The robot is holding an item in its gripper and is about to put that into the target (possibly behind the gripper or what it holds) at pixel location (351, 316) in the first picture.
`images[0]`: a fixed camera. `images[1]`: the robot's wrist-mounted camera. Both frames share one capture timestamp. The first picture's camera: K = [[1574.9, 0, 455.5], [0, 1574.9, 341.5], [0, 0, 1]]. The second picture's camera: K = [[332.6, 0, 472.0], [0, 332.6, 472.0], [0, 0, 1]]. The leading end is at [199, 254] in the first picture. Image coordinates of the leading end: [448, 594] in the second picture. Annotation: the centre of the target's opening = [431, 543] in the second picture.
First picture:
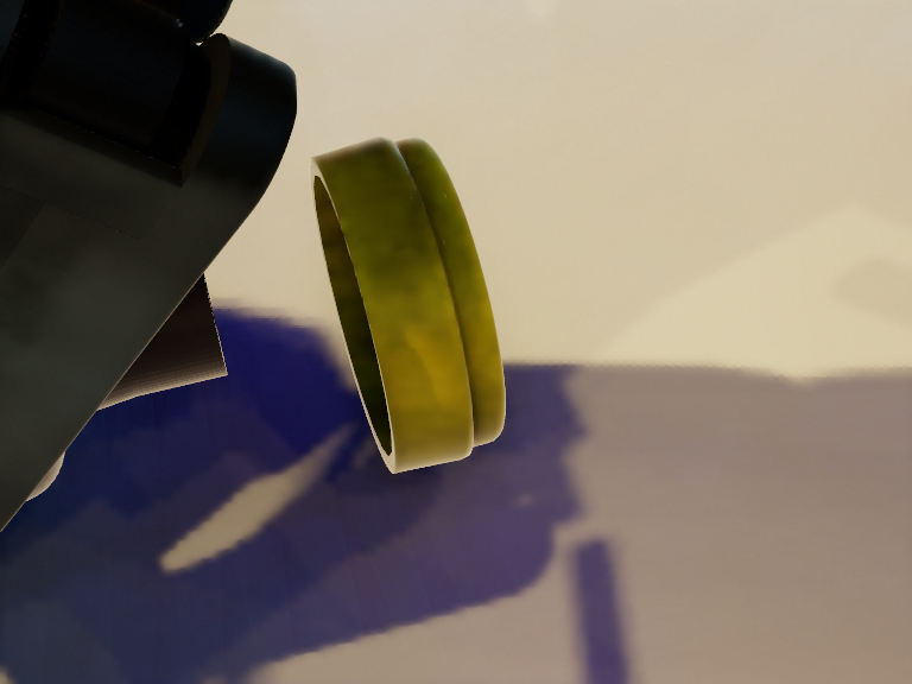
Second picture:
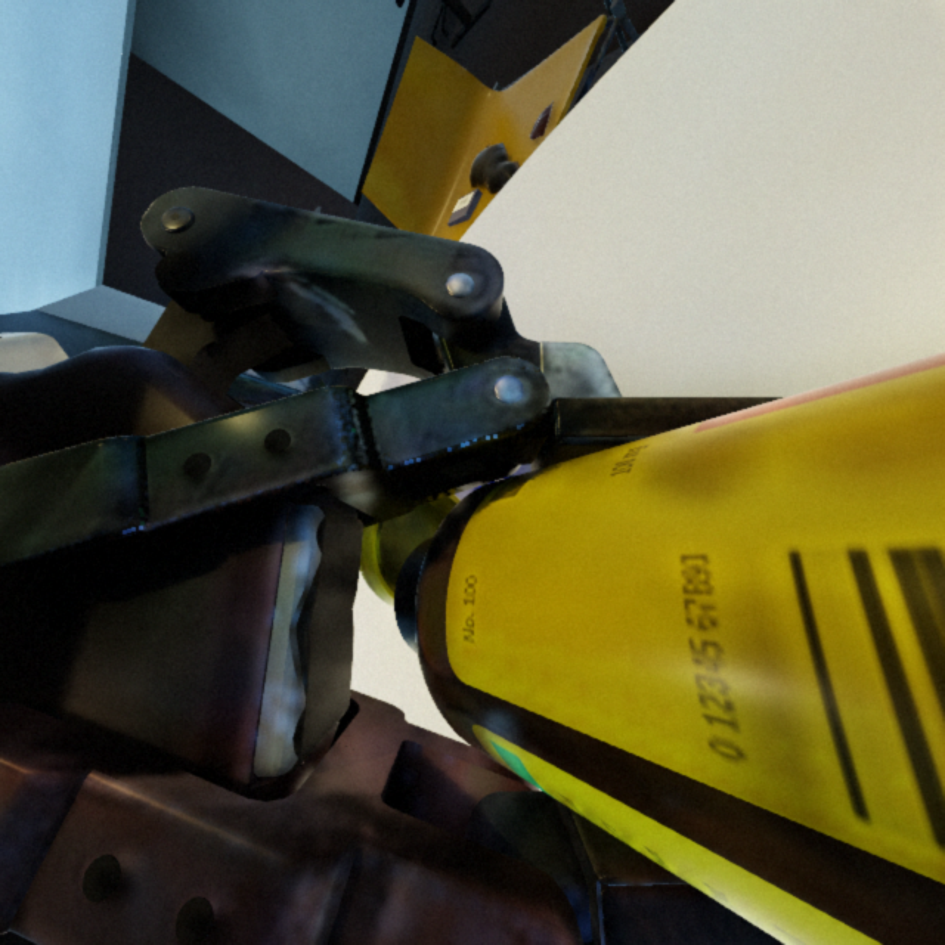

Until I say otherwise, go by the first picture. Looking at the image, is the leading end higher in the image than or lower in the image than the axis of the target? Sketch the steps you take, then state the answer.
Leading end at [199, 254], target at [351, 316]
Gap along the axis ≈ 15.5 mm
Pushed straight in, it lands at [320, 224]
Its miss has a component of 96.7 px up in the image
Scale that way ≈ 8.18 px/mm
Offset = 96.7 / 8.18 = 11.8 mm
Final answer: higher
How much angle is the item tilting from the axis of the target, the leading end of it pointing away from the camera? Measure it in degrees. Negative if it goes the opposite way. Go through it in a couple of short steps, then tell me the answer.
If it were straight, the item would be seen about 90° from end-on
It's seen about 90° from end-on
Its back end leans 90 - 90 = 0°
Final answer: 0
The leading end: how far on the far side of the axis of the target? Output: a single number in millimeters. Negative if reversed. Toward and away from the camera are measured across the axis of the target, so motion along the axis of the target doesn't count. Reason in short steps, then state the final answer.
The first picture: leading end at [199, 254], target at [351, 316]
The second picture: leading end at [448, 594], target at [431, 543]
Let g be the gap along the axis, d the offset away from the first picture's camera, and s the offset downward in the first picture
s ≈ -11.8 mm
In the first picture it looks 16.3 mm out along the axis: 1.0 g + 0.09 d = 16.3
In the second picture it looks 13.4 mm across the axis (down is positive): 0.91 d - 0.42 s = 13.4
Solving: g = 15.5 mm, d = 9.3 mm
Final answer: +9.3
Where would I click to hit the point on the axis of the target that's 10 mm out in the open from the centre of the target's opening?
[270, 337]
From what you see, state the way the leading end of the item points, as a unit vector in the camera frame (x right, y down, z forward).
[0.96, -0.23, 0.14]
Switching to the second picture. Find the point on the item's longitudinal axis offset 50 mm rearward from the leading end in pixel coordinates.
[644, 613]
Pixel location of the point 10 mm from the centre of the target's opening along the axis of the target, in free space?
[450, 540]
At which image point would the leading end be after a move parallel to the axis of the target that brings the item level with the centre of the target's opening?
[417, 592]
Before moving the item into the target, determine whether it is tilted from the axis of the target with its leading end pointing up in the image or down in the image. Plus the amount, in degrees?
up, 1°
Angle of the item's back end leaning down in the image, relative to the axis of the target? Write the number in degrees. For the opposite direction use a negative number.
+1
